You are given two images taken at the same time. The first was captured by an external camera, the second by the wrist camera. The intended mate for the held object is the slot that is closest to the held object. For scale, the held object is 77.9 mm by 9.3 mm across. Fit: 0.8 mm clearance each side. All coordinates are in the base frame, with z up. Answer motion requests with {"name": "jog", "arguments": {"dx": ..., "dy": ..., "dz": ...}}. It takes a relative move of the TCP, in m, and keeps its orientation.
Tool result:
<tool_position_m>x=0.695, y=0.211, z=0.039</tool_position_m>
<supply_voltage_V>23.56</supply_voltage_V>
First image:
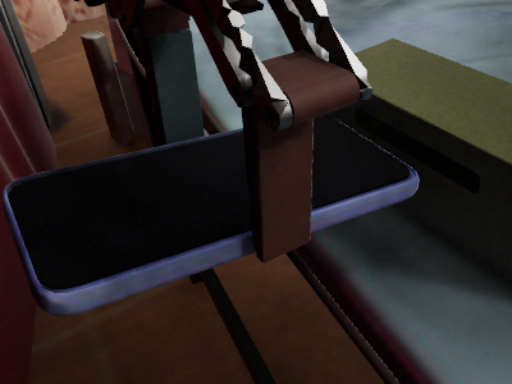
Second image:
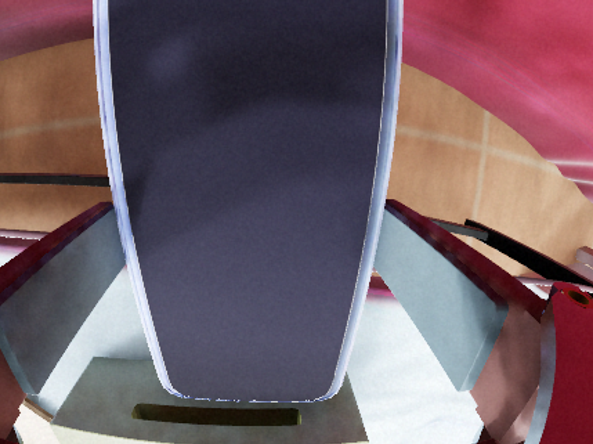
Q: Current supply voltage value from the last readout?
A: 23.56 V
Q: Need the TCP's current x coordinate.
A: 0.695 m
